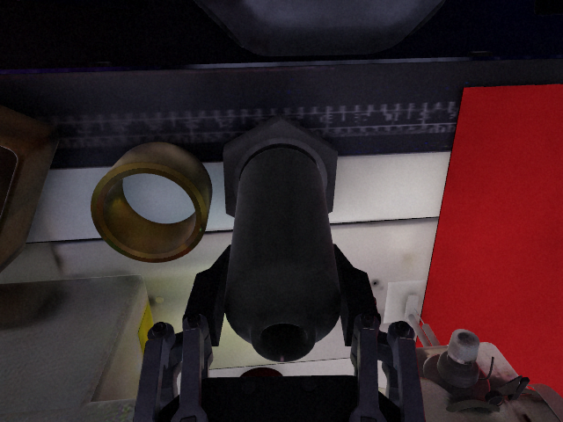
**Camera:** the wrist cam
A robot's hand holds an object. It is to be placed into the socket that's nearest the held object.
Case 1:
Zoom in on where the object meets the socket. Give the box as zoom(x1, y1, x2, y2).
zoom(140, 100, 420, 380)
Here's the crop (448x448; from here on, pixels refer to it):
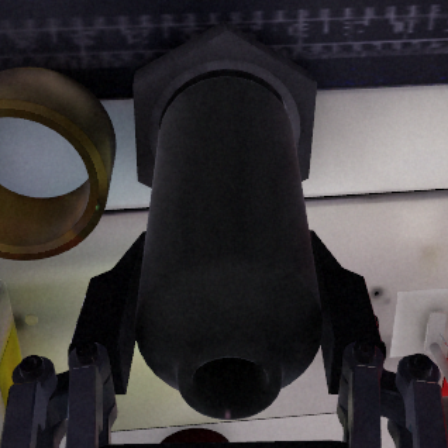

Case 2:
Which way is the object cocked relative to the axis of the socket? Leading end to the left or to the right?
Right

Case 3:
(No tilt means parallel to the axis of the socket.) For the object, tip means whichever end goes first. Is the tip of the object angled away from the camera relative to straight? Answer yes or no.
no
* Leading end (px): (226, 138)
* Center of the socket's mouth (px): (225, 134)
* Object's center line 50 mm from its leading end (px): (227, 194)
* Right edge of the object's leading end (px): (291, 126)
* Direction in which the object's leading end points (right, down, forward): [-0.01, -0.50, 0.87]
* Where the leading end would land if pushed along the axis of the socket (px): (225, 135)
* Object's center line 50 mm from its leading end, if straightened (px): (237, 186)
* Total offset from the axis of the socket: 0.5 mm
